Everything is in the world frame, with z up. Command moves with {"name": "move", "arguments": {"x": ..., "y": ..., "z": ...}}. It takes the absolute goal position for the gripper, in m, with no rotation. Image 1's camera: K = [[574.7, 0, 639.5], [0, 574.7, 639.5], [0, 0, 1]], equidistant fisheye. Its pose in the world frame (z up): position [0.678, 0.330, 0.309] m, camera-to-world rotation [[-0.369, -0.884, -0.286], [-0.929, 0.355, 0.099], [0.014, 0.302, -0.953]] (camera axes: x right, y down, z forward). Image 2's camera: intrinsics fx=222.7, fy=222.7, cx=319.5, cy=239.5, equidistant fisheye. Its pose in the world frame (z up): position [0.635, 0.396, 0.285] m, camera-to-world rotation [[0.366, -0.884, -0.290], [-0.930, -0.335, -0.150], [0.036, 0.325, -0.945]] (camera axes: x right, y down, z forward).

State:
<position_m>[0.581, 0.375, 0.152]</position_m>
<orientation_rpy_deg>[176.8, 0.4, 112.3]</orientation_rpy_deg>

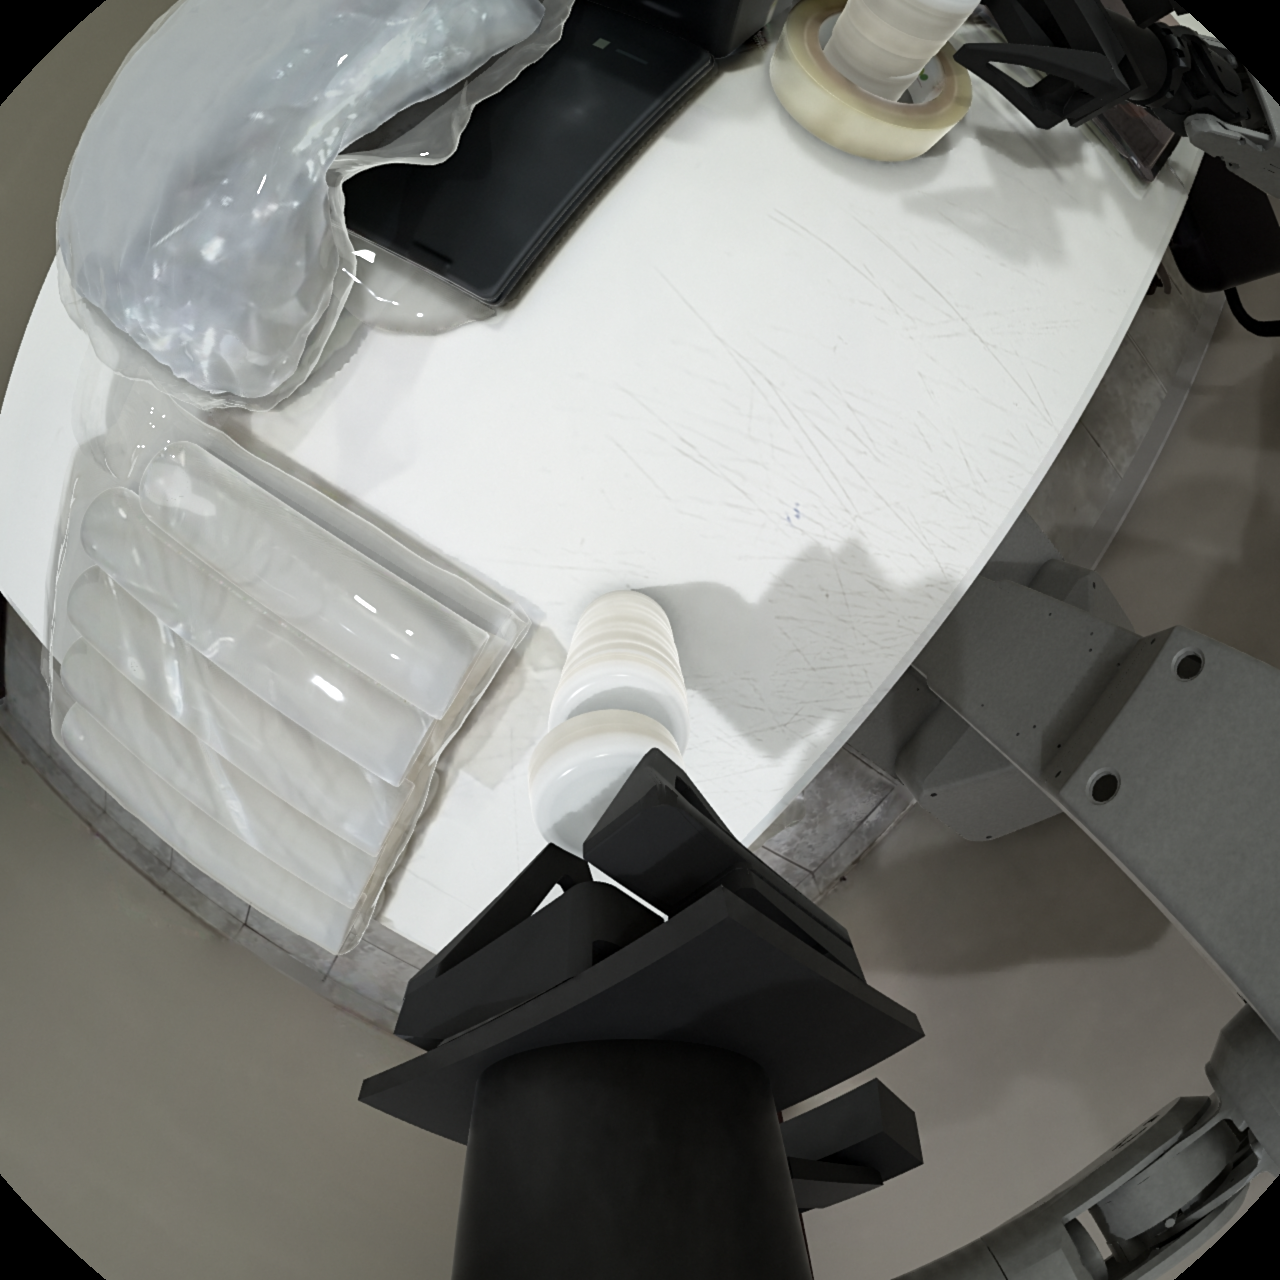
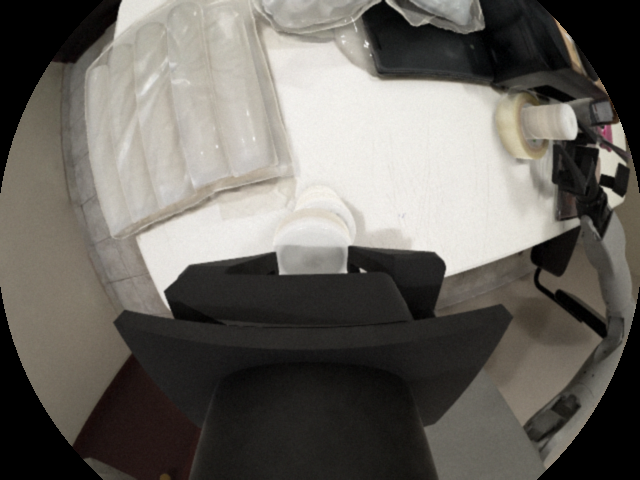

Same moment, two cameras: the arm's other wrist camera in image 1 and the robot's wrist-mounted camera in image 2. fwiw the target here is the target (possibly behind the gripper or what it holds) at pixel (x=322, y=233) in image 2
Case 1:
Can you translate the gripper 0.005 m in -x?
{"name": "move", "arguments": {"x": 0.576, "y": 0.375, "z": 0.152}}
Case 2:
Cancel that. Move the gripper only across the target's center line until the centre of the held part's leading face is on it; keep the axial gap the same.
{"name": "move", "arguments": {"x": 0.586, "y": 0.368, "z": 0.152}}
